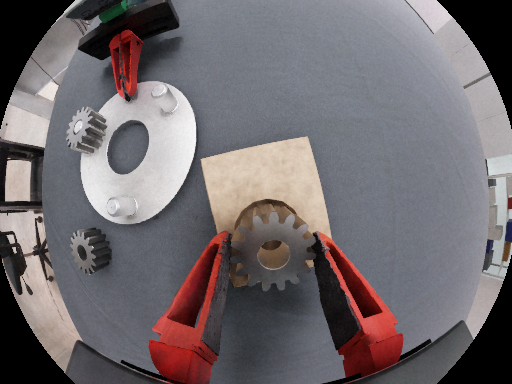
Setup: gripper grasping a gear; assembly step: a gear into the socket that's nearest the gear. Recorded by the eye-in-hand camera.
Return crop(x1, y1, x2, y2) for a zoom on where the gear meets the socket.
crop(200, 160, 330, 290)
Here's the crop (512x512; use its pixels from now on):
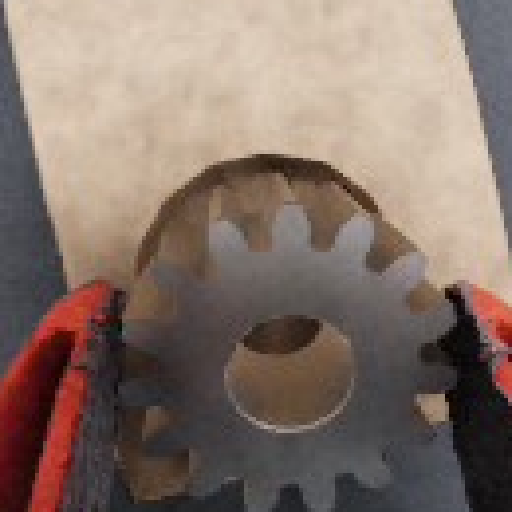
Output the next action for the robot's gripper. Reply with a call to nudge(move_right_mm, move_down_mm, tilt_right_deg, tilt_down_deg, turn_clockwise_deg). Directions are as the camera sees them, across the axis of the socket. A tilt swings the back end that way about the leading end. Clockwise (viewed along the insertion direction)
nudge(-0.4, -2.2, 4, -6, 0)
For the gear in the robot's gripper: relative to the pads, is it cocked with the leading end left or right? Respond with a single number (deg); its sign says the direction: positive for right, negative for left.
0
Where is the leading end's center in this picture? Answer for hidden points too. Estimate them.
(276, 310)
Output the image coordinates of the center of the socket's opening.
(270, 291)
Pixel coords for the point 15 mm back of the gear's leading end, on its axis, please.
(284, 344)
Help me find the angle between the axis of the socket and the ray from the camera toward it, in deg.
13
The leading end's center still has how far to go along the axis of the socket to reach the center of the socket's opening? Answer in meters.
Unclear when looking along the axis: roughly 0.000 to 0.009 m. A side view would help.
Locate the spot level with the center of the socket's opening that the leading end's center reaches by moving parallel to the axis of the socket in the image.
(273, 304)
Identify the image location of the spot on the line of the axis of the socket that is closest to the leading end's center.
(274, 295)
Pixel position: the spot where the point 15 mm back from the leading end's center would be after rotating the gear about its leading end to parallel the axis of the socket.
(292, 333)
